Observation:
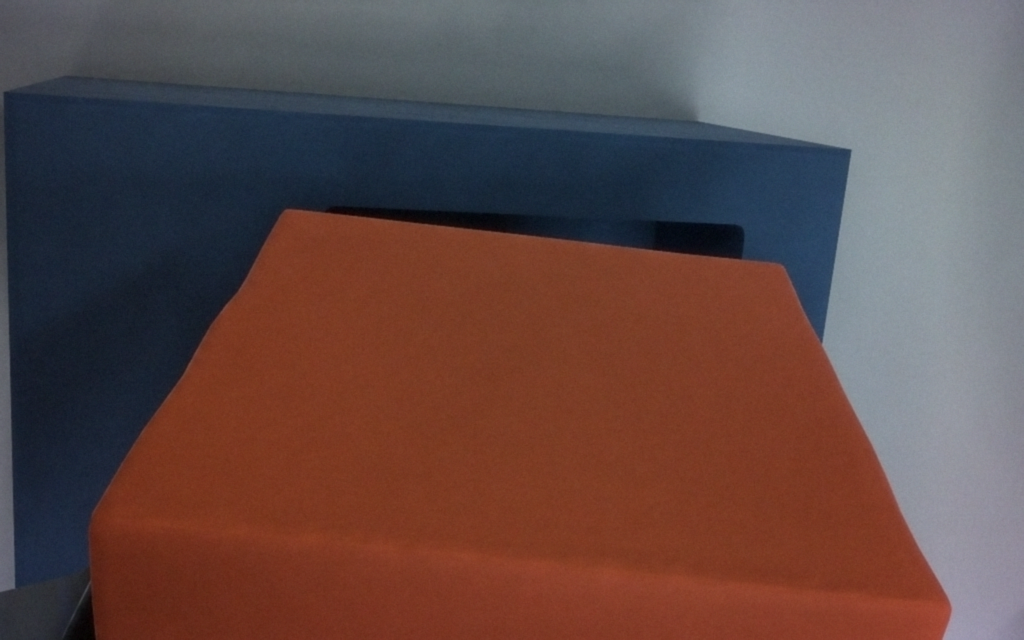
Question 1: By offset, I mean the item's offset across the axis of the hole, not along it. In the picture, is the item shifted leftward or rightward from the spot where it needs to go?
It's shifted leftward.

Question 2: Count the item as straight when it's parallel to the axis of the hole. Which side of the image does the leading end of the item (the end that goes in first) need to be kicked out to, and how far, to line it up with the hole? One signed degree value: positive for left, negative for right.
15.5°

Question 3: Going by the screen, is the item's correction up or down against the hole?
The correction is down on the screen.

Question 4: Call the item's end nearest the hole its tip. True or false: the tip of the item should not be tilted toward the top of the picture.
True

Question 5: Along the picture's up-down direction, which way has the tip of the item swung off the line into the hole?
Upward

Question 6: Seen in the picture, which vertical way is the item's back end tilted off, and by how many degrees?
Down, 12.1°
